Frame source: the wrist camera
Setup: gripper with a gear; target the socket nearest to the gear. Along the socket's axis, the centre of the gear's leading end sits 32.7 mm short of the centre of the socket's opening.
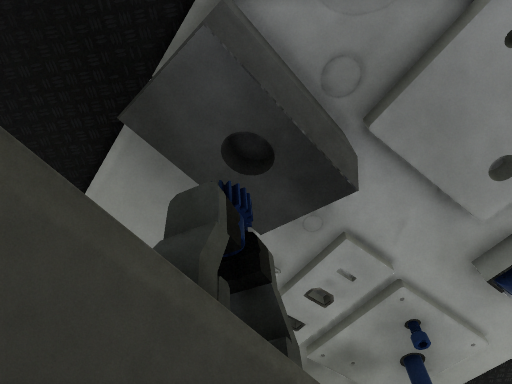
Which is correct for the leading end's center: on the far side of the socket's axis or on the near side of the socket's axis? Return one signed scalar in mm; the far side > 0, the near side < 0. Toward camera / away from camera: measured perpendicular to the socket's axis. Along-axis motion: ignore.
-1.8
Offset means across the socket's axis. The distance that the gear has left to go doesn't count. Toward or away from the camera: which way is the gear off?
Toward the camera
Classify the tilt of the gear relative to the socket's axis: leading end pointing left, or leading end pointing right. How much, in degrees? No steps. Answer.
15.1 degrees left
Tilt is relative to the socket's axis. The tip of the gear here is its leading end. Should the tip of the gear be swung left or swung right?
It should be swung right.
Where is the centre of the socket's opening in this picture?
[247, 154]
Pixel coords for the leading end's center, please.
[222, 201]
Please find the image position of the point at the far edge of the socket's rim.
[240, 173]
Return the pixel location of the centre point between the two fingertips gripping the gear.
[225, 222]
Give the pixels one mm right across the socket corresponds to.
2.2
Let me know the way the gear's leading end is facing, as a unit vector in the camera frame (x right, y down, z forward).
[-0.08, -0.72, 0.69]
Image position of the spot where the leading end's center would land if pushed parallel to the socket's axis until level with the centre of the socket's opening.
[240, 149]
